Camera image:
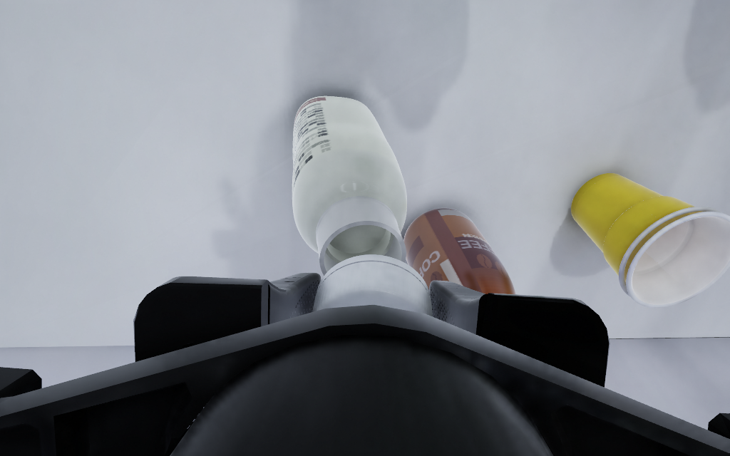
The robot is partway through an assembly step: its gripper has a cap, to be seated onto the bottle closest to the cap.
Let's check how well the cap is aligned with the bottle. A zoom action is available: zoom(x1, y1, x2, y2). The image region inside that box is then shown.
zoom(260, 200, 440, 380)
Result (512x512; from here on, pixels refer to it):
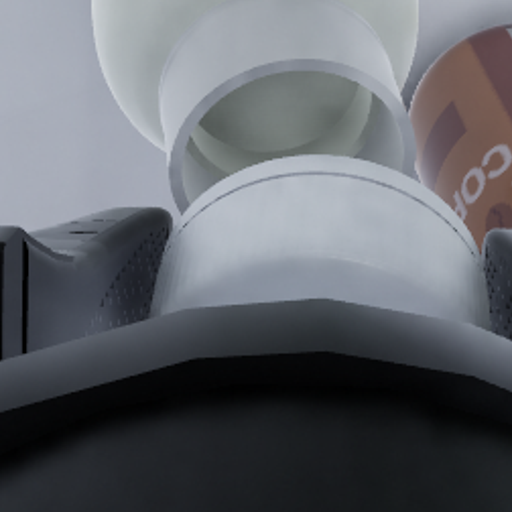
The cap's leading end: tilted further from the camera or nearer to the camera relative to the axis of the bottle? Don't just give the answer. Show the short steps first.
Leading end at [321, 295]
10 mm back along its center line: [318, 350]
If it were straight, that would be at [336, 355]
The difference has a component of 6.8 px nearer to the camera
At about 6.48 px/mm, that's 6.8 / 6.48 = 1.0 mm
Its tail end leans asin(1.0 / 10) = 6° that way, so its leading end points further from the camera
Answer: Further
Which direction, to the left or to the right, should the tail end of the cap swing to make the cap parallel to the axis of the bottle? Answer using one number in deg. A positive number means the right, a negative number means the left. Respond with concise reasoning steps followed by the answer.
Leading end at [321, 295]
10 mm back along its center line: [318, 350]
If it were straight, that would be at [336, 355]
The difference has a component of 16.3 px to the left
At about 8.97 px/mm, that's 16.3 / 8.97 = 1.8 mm
Its tail end leans asin(1.8 / 10) = 10° that way, so its leading end points to the right
Answer: 10
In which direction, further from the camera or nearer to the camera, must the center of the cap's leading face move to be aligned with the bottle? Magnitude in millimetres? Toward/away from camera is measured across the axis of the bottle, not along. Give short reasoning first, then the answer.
Leading end at [321, 295], bottle at [294, 166]
Gap along the axis ≈ 22.7 mm
Pushed straight on, it lands at [294, 182]
Its miss has a component of 15.9 px further from the camera
Scale that way ≈ 6.0 px/mm
Offset = 15.9 / 6.0 = 2.6 mm
Answer: 2.6 mm nearer
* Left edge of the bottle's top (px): [171, 196]
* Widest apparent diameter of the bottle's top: 250 px
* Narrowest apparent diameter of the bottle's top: 201 px
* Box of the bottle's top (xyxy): [167, 57, 416, 264]
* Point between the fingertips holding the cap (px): [321, 306]
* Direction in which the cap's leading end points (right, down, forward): [0.06, -0.46, 0.89]
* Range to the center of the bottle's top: 16.2 cm
